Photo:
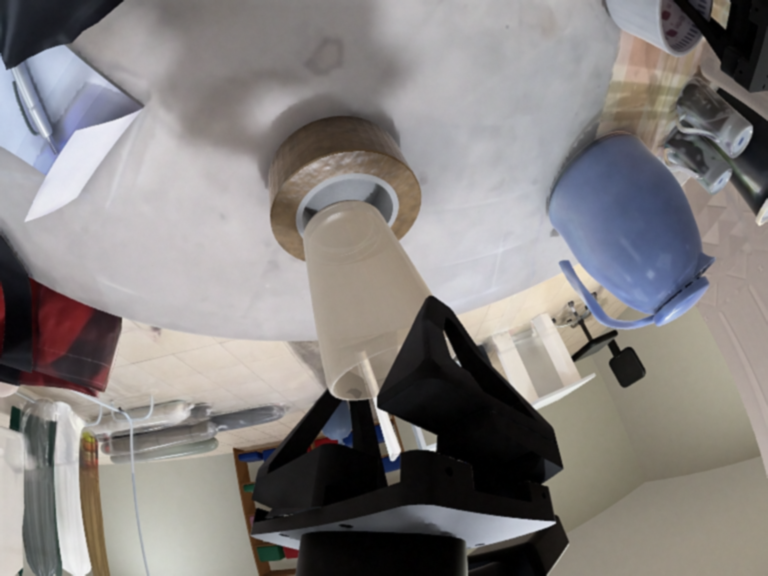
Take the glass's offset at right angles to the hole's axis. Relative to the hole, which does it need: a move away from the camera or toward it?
toward
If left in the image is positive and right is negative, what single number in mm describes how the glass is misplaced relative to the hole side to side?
+5.8 mm
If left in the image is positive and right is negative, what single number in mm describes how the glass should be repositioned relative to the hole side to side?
-5.8 mm
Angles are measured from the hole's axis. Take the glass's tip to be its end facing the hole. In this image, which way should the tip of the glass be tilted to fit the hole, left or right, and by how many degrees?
Right, 4 degrees
